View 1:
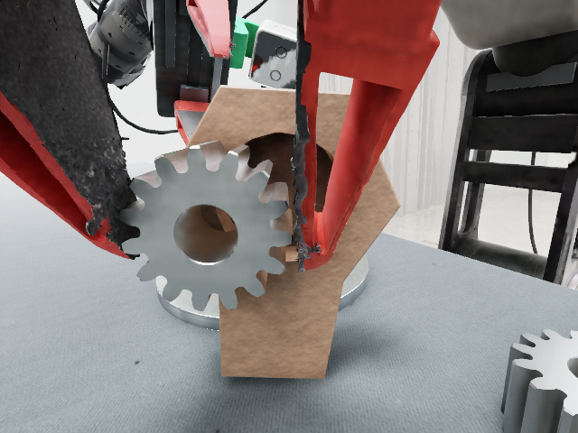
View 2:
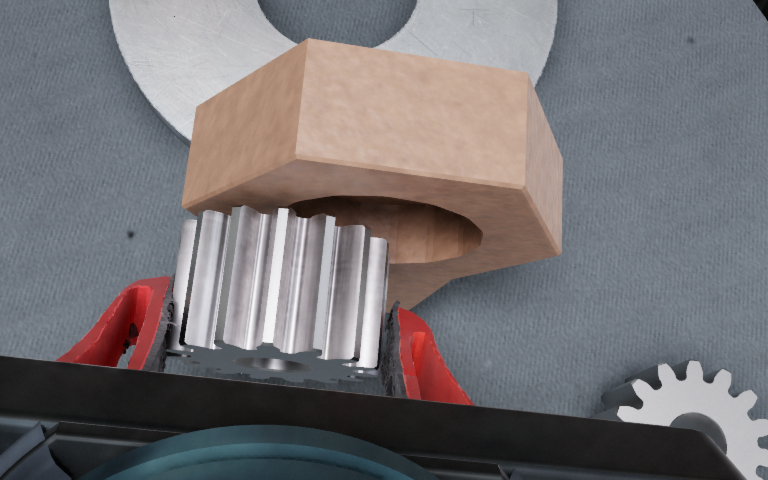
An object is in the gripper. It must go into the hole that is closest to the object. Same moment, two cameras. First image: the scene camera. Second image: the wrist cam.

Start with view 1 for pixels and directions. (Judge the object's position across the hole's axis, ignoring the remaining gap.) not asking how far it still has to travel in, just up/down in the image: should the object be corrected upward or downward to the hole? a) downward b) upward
b
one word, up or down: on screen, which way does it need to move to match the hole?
up
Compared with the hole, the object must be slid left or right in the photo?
Right
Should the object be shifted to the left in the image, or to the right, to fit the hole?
It should be shifted to the right.
